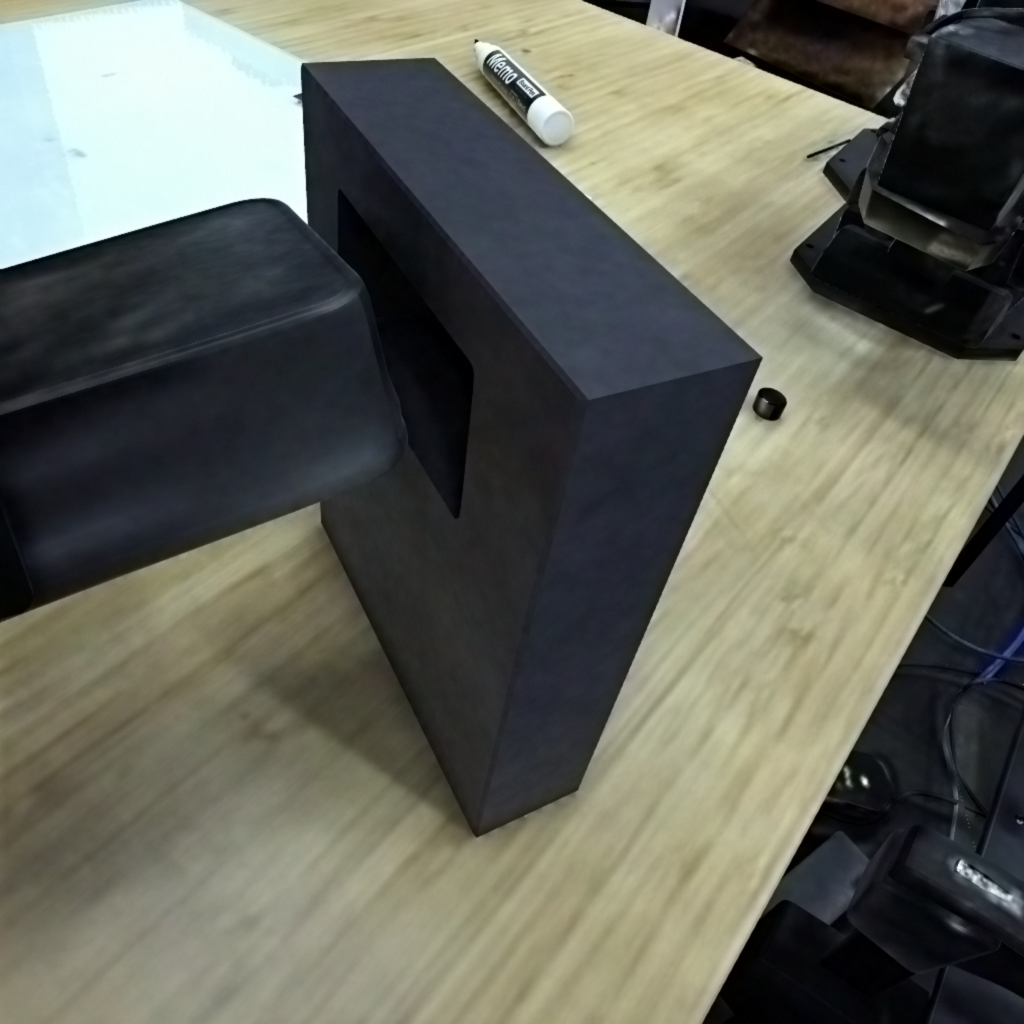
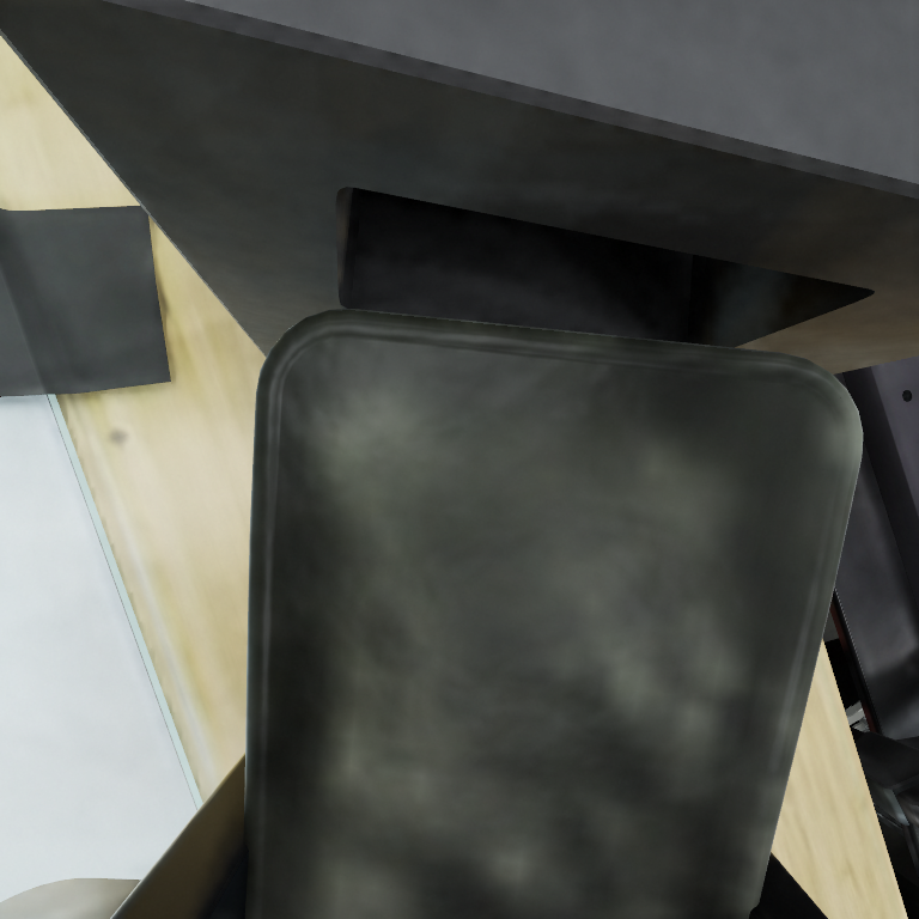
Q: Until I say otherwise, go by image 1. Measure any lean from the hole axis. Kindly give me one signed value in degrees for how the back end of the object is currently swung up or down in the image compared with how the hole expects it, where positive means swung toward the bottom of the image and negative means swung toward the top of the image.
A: +8°

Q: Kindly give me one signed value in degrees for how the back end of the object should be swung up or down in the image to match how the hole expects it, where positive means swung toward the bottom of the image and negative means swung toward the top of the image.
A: -8°

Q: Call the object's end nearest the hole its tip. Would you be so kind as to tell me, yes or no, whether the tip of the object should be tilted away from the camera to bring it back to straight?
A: Yes

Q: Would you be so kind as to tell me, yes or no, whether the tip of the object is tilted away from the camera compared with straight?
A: No

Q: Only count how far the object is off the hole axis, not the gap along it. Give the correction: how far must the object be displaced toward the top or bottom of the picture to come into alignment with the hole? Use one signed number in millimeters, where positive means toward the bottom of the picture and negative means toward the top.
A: +6.4 mm
